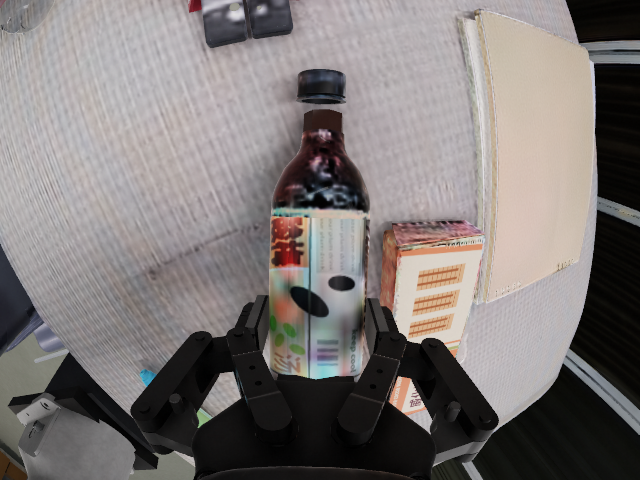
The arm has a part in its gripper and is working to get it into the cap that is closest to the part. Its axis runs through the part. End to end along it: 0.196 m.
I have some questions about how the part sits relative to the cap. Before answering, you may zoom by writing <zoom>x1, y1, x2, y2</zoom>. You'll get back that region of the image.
<zoom>240, 20, 450, 230</zoom>
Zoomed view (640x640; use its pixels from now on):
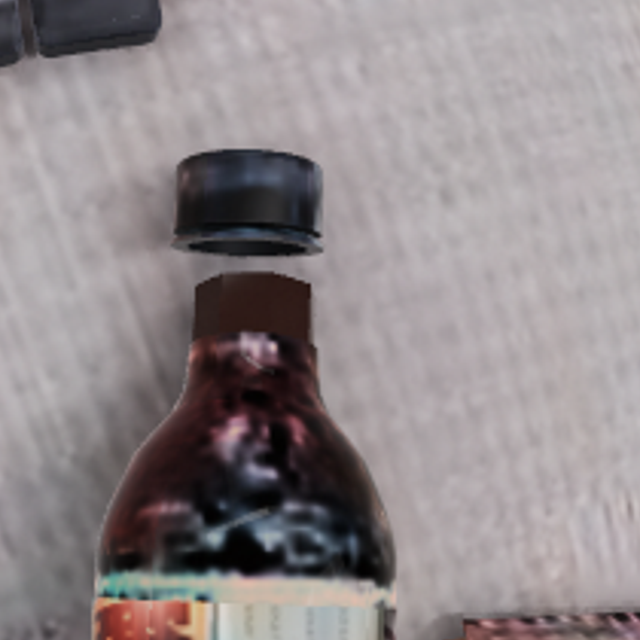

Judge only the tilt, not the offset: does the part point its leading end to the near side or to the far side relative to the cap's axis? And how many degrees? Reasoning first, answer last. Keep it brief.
If it were straight, the part would be seen about 85° from end-on
It's seen about 70° from end-on
Its rear end leans 85 - 70 = 15° to the near side, so its leading end points to the far side
So: Far side, 15°

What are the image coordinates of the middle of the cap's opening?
[247, 248]

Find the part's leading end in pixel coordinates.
[256, 291]

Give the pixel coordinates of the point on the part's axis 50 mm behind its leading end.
[248, 529]

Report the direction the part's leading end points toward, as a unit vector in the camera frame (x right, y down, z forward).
[0.03, -1.00, -0.09]

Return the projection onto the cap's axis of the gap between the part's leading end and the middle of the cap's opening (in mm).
8.8 mm

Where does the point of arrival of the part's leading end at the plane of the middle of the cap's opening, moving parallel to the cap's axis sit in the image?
[257, 250]

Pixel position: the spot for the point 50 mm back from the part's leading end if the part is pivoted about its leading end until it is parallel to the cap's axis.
[249, 526]
